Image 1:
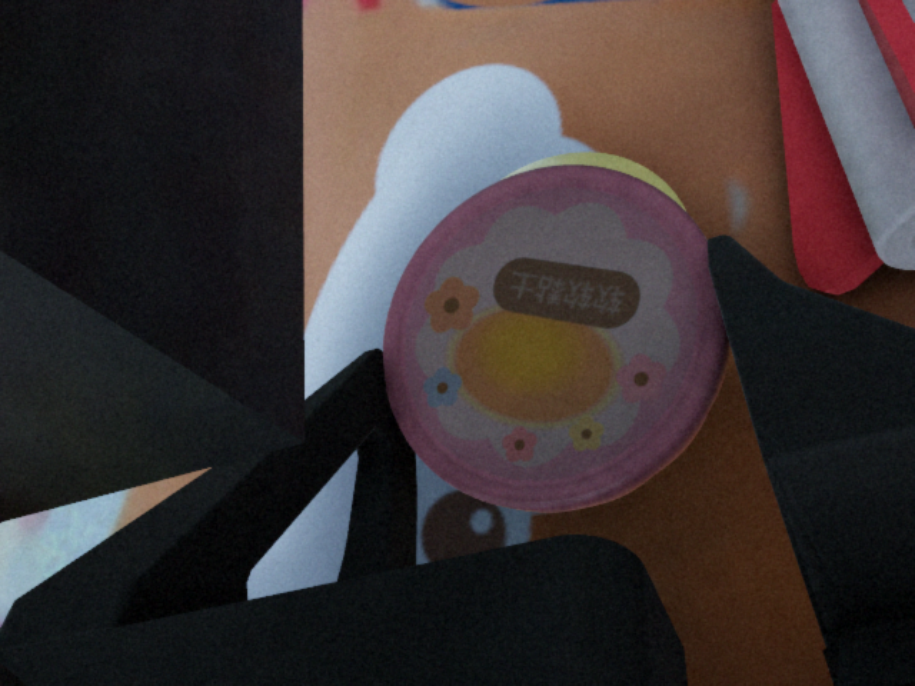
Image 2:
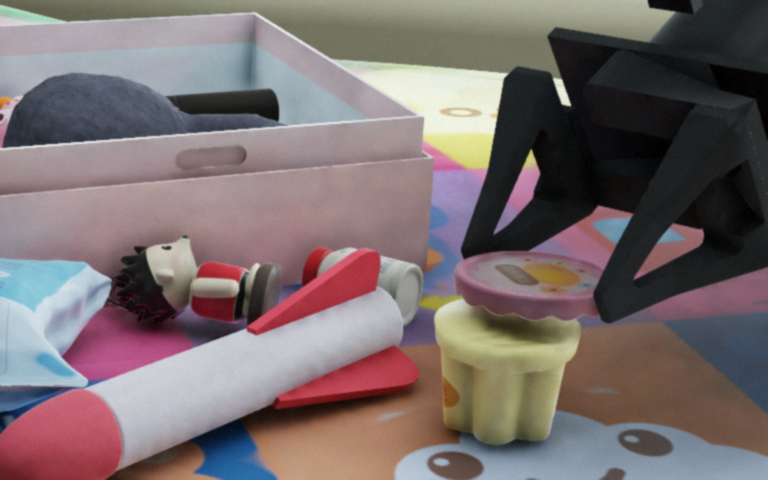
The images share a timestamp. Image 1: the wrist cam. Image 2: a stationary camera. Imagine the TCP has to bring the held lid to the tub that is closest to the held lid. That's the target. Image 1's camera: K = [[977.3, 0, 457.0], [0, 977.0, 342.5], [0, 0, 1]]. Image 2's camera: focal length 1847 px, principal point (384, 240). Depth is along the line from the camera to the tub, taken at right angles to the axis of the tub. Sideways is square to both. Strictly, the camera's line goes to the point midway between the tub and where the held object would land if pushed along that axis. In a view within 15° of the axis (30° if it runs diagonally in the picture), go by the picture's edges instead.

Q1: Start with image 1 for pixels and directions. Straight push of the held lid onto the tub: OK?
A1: Not yet. Swing the held lid's top 4 deg away from the camera, pivoting on its bottom. Shift the held lid 7.3 mm up in the image and 12.9 mm away from the camera. Then push it straight on.

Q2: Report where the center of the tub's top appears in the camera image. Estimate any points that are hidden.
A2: (554, 281)

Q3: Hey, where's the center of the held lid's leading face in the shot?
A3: (557, 342)

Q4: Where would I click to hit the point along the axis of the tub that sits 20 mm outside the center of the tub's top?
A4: (507, 234)

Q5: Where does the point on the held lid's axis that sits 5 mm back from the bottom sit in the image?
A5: (547, 333)

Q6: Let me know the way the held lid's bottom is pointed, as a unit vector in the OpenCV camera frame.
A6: [0.41, 0.30, 0.86]

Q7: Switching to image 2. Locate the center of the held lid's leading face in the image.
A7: (534, 296)

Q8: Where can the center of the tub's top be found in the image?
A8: (507, 323)

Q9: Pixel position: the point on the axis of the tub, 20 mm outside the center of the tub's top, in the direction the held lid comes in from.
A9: (512, 270)

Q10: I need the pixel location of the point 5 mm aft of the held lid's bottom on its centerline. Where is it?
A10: (535, 282)

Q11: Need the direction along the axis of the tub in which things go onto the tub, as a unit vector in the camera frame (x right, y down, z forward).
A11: [-0.06, 0.94, 0.34]

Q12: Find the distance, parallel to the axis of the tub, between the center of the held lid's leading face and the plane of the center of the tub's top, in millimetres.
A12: 6.4 mm

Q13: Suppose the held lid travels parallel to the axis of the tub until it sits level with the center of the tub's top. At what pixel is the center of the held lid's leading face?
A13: (532, 312)

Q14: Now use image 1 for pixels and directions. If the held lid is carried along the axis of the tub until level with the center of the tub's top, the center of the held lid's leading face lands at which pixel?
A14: (571, 354)

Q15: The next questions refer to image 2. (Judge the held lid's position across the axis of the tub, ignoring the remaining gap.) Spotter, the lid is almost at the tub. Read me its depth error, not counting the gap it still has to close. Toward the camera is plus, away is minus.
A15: -12.2 mm

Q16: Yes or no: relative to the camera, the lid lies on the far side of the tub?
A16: Yes

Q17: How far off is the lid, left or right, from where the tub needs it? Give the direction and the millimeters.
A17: 8.4 mm right

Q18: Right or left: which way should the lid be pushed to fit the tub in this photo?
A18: It should be pushed to the left.
